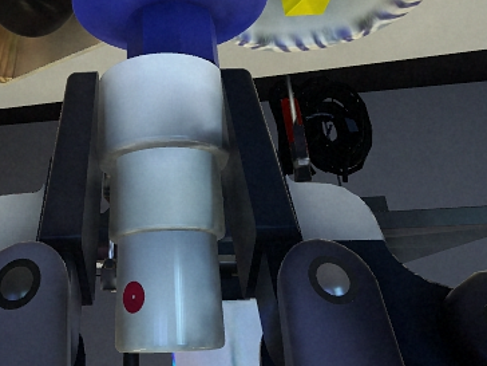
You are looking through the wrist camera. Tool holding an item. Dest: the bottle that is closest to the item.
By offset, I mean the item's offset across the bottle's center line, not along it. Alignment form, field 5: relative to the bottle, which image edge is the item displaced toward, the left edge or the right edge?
Left edge
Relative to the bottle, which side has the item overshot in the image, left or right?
Left
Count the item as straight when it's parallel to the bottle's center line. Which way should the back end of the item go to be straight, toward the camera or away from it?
Away from the camera, by 2°.
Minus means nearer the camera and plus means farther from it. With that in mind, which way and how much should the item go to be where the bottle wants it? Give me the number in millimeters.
+6 mm
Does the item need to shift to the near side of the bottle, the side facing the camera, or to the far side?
far
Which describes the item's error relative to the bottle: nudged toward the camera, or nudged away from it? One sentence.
It's nudged toward the camera.
